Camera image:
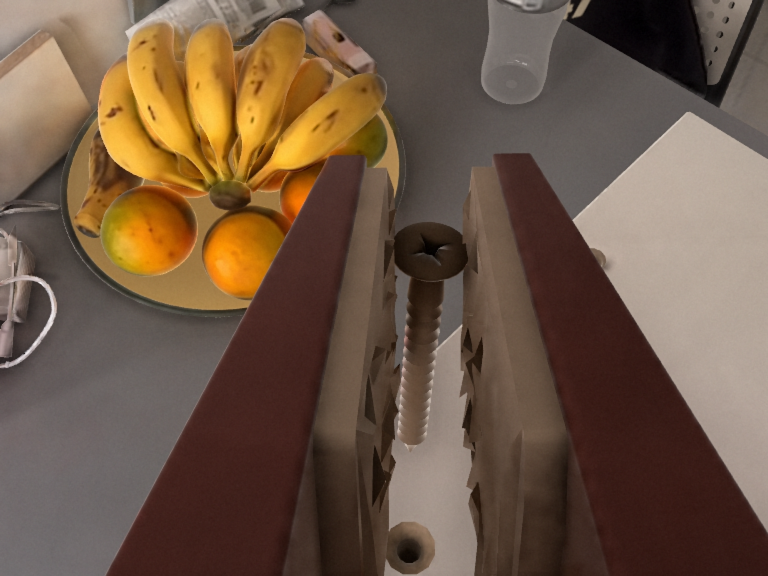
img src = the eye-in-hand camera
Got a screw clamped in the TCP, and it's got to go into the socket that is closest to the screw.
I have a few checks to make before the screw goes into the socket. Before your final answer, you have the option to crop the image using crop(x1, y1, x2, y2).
crop(240, 246, 570, 576)
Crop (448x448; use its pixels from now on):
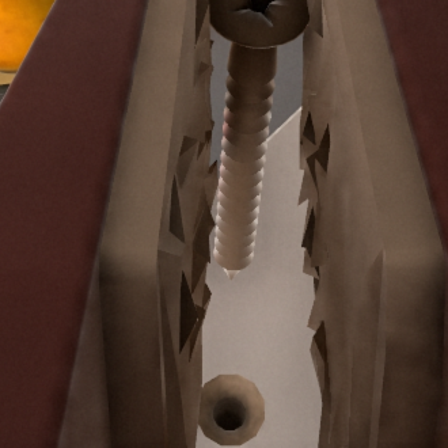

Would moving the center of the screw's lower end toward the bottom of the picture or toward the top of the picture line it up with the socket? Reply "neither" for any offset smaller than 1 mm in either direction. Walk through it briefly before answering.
Bottom at (230, 280), socket at (230, 409)
Gap along the axis ≈ 22.7 mm
Pushed straight in, it lands at (225, 342)
Its miss has a component of 66.5 px toward the top of the picture
Scale that way ≈ 9.19 px/mm
Offset = 66.5 / 9.19 = 7.2 mm
Final answer: down

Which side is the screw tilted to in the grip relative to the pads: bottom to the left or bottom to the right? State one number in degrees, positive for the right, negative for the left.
-4

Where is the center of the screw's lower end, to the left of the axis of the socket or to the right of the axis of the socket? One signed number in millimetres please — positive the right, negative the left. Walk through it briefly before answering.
Bottom at (230, 280), socket at (230, 409)
Gap along the axis ≈ 22.7 mm
Pushed straight in, it lands at (225, 342)
Its miss has a component of 3.6 px to the left
Scale that way ≈ 8.97 px/mm
Offset = 3.6 / 8.97 = 0.4 mm
Final answer: -0.4

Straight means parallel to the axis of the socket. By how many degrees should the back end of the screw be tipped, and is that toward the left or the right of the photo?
2°, toward the left.

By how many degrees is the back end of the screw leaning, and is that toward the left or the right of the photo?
2°, toward the right.

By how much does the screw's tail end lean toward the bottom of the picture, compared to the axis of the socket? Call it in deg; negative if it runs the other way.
-12

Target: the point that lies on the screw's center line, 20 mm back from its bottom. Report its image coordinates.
(243, 152)

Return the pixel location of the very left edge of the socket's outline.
(200, 409)

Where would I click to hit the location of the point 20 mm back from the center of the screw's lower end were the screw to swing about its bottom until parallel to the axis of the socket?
(237, 199)
